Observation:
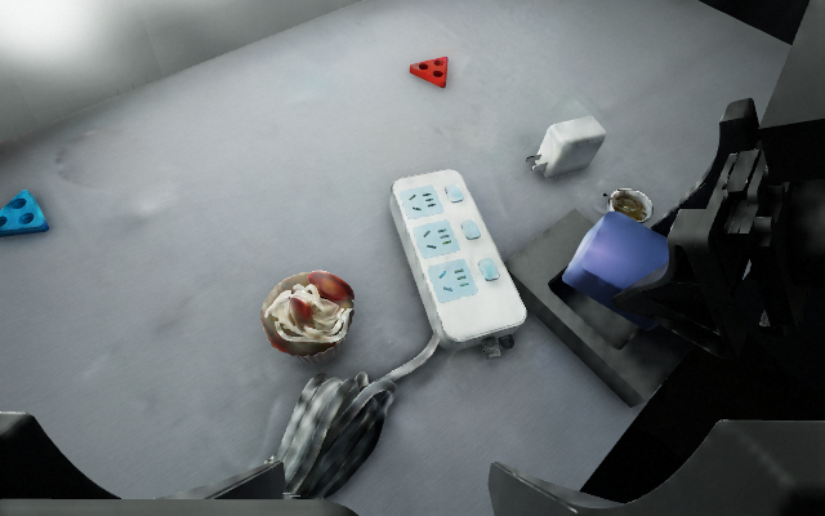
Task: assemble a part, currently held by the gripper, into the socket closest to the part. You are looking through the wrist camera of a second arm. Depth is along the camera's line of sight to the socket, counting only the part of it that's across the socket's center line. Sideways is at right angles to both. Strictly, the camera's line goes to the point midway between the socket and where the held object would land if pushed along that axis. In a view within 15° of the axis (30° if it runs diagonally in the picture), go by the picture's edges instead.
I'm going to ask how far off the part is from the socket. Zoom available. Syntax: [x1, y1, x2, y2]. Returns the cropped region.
[480, 190, 710, 420]
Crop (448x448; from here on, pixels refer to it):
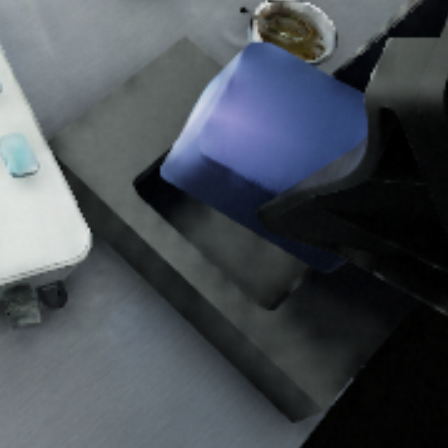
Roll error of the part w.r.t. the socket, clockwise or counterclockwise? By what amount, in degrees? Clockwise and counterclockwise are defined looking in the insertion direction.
16 degrees counterclockwise
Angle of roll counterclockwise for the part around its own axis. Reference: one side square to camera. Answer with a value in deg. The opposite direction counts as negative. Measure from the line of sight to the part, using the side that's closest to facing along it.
19
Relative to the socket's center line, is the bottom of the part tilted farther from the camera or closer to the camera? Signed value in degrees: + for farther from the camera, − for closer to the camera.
5
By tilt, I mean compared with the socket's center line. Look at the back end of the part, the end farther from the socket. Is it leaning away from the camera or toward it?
Toward it
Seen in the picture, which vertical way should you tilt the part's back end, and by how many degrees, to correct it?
Up, 4°
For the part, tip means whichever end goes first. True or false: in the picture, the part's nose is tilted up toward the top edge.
True
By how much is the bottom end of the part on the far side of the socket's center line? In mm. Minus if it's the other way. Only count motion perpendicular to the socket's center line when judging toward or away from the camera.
5.2
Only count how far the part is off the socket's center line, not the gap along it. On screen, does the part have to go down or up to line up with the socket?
Down
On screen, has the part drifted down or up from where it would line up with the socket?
Up
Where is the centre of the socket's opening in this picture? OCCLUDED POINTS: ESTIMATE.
(237, 207)
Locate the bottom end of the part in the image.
(266, 172)
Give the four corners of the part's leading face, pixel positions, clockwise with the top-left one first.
(211, 77), (376, 168), (327, 278), (154, 175)
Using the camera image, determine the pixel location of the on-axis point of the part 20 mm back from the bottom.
(291, 152)
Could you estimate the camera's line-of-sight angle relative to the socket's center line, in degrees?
37
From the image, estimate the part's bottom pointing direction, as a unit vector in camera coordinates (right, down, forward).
[-0.03, 0.43, 0.90]
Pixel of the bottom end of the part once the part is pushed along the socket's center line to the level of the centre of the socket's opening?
(241, 197)
